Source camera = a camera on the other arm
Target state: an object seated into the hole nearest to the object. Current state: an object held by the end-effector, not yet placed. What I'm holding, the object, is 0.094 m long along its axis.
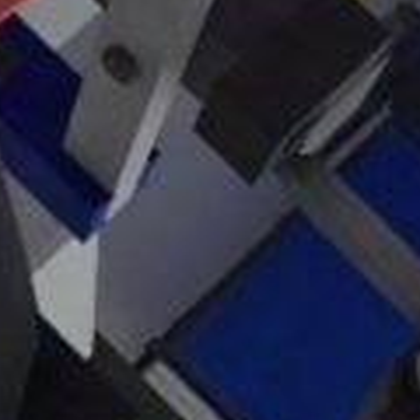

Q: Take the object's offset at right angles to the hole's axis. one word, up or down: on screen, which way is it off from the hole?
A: down

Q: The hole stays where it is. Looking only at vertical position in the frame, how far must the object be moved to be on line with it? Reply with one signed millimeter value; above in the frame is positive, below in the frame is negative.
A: +8.2 mm
